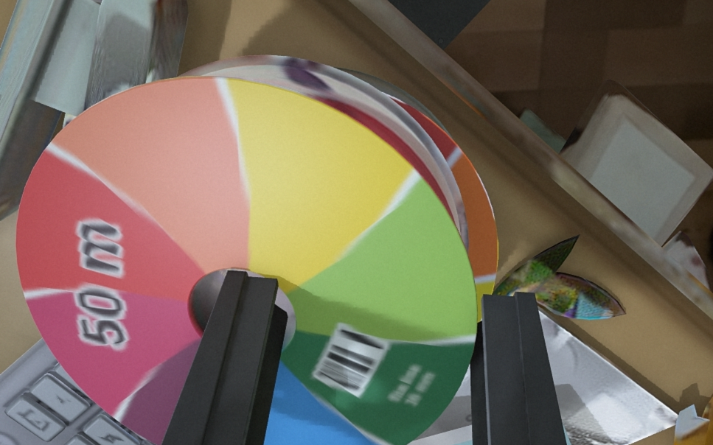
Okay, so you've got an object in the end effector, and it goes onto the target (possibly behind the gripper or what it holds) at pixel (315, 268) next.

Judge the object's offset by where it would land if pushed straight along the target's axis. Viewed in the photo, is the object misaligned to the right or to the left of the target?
Left
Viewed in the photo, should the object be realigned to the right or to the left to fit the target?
Right
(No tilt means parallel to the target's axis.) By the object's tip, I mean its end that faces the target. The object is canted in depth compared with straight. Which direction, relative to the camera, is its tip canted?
Toward the camera
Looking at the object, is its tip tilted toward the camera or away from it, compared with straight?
toward
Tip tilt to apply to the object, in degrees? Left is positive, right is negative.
+6°
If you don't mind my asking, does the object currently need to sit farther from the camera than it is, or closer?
farther
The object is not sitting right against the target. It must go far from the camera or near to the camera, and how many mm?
Far from the camera, by 9.9 mm.
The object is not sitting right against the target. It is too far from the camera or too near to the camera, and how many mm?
Too near to the camera, by 9.9 mm.
